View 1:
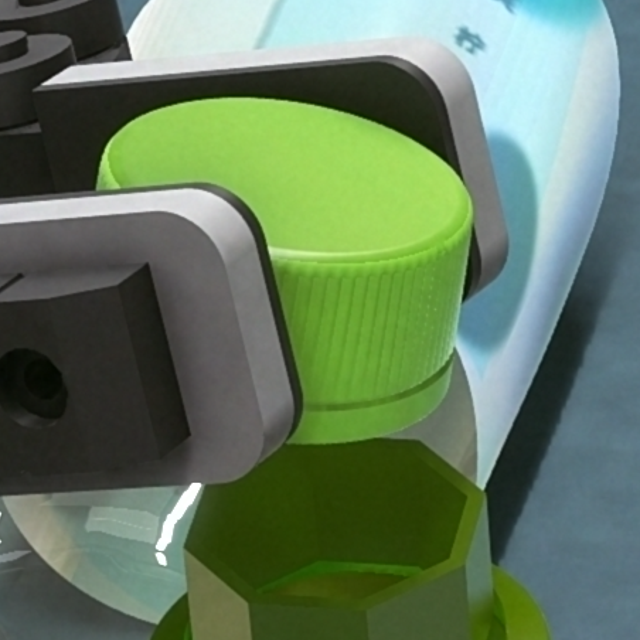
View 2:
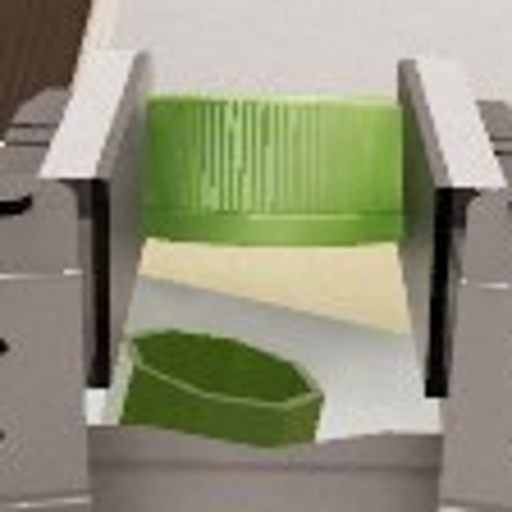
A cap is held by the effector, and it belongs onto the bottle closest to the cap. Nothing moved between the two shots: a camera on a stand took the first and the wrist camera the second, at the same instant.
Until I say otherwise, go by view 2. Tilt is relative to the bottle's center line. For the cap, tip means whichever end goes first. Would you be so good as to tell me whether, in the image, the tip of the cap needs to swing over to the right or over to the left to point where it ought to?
It needs to swing 13° over to the left.

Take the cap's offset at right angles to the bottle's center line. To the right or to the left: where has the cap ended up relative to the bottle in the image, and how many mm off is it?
To the right, 2.0 mm

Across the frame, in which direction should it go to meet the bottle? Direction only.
left

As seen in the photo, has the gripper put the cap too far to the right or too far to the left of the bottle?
It has put it too far to the right.

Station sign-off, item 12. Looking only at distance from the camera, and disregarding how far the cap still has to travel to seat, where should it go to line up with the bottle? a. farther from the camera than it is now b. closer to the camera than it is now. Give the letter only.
a

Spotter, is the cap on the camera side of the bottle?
Yes

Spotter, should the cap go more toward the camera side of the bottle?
No

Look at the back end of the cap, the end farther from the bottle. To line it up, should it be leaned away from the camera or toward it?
Toward it
